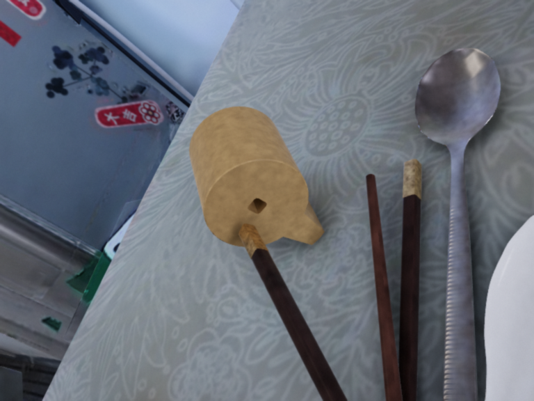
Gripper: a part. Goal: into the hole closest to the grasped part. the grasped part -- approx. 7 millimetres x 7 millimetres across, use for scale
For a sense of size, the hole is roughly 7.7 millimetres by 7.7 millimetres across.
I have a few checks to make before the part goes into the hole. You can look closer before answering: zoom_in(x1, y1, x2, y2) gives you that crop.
zoom_in(200, 170, 300, 270)
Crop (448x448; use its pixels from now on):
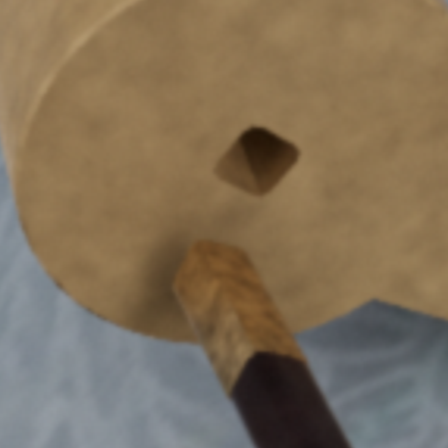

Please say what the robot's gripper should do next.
Swing the part's rear end 5.4° left and 3.9° farther from the camera, pivoting on its leading end. Turn it 11.7° clockwise, as seen from its rear end. Shift the part 8.8 mm right and 6.0 mm closer to the camera. Then slide it straight in.
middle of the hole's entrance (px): (257, 161)
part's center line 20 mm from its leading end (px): (263, 370)
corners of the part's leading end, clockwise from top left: (193, 231), (249, 246), (222, 299), (166, 285)
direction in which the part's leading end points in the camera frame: [-0.31, -0.49, 0.82]
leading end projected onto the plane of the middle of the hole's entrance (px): (195, 229)
